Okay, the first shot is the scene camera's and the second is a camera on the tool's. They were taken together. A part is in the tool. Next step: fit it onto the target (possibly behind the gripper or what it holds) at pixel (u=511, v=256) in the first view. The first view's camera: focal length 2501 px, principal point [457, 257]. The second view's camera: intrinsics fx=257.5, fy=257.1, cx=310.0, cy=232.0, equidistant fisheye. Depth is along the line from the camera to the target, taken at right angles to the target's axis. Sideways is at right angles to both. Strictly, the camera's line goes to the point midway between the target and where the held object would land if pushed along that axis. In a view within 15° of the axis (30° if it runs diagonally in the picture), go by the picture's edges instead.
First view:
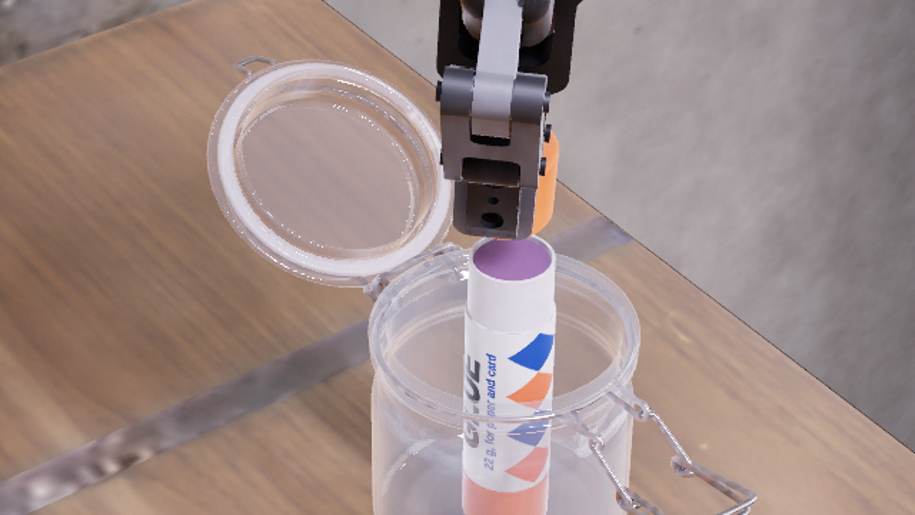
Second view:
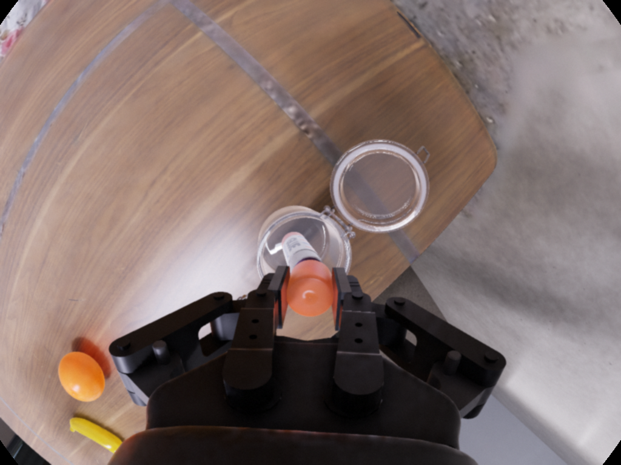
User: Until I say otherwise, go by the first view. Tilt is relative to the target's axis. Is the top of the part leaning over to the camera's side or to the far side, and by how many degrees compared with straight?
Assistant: To the camera's side, 11.8 degrees.
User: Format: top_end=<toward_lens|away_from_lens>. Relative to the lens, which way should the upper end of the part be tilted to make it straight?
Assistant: top_end=away_from_lens
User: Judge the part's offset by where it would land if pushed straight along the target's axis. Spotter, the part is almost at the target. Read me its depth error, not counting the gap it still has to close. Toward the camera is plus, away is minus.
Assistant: +2.2 mm
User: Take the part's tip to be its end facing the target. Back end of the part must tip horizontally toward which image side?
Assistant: Left
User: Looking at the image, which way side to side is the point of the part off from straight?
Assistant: Left
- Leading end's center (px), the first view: [505, 204]
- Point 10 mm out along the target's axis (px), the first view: [512, 228]
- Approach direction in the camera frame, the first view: [-0.01, 0.80, 0.60]
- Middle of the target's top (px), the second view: [309, 272]
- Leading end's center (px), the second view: [310, 279]
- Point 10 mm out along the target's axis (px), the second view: [311, 277]
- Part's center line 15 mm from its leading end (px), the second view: [310, 289]
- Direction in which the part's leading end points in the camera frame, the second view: [0.02, -0.23, 0.97]
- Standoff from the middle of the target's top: 19.7 mm
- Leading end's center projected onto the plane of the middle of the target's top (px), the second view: [305, 270]
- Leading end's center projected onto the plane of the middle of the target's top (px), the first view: [503, 260]
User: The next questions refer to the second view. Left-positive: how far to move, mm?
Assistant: -1.1 mm
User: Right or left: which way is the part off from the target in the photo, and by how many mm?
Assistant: Left, 1.1 mm
